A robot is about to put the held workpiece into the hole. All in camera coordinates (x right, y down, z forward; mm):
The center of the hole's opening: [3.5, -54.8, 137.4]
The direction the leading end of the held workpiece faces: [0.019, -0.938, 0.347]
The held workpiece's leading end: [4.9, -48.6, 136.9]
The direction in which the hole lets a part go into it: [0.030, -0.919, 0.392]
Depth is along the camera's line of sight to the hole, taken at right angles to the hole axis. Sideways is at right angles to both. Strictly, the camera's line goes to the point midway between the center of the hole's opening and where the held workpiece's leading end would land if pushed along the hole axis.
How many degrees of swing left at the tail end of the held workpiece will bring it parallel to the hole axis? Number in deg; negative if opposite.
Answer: 0.6

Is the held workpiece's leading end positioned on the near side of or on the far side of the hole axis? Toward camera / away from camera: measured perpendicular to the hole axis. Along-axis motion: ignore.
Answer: far side

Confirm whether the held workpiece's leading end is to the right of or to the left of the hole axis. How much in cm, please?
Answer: right, 0.15 cm

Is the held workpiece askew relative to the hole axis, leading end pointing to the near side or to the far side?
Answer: near side
